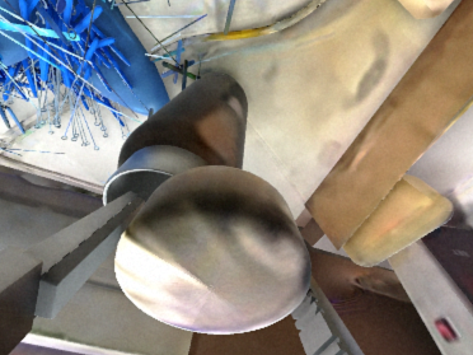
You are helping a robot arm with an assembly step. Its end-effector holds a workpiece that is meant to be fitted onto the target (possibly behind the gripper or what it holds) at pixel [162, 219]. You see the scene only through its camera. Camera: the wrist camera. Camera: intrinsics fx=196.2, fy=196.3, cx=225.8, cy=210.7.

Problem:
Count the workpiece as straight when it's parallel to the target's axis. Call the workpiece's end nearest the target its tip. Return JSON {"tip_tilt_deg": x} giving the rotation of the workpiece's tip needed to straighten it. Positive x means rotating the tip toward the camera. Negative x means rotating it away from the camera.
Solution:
{"tip_tilt_deg": 10}
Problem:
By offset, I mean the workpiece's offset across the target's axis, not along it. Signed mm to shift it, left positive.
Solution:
27.4 mm
